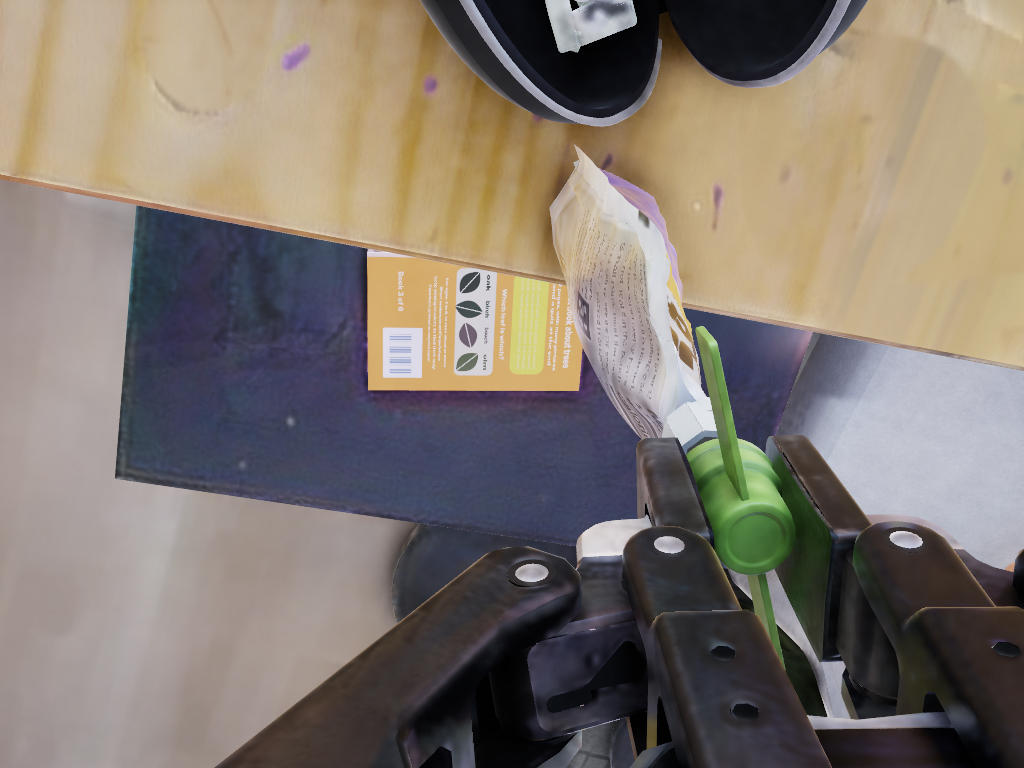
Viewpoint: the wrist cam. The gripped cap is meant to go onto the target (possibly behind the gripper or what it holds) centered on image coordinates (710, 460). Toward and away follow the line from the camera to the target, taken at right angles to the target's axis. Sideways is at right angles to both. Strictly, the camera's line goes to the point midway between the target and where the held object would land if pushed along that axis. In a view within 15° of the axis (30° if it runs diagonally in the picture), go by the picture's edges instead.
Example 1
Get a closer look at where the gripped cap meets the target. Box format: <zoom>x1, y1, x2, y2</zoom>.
<zoom>640, 390, 820, 570</zoom>
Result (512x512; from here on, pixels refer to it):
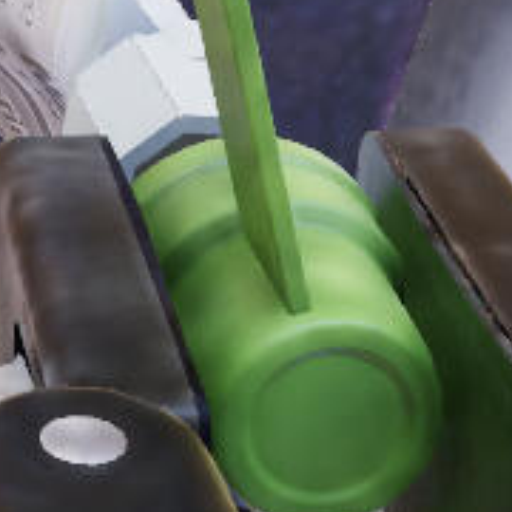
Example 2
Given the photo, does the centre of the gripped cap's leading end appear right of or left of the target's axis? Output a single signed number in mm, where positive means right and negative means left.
-0.4
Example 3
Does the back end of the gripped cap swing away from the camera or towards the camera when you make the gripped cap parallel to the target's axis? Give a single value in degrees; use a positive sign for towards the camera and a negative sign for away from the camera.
-4
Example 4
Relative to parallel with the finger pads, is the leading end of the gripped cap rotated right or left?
Left
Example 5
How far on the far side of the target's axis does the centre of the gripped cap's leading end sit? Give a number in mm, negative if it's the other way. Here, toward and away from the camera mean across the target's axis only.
0.4
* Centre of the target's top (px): [199, 199]
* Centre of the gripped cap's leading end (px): [232, 269]
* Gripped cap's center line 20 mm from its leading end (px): [334, 429]
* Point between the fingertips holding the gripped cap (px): [222, 277]
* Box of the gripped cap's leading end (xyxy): [85, 132, 378, 401]
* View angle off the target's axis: 32°
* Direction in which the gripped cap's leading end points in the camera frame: [-0.07, -0.33, 0.94]
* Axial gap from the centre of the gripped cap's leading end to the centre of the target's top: 8.1 mm
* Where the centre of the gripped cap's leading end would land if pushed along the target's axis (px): [196, 207]
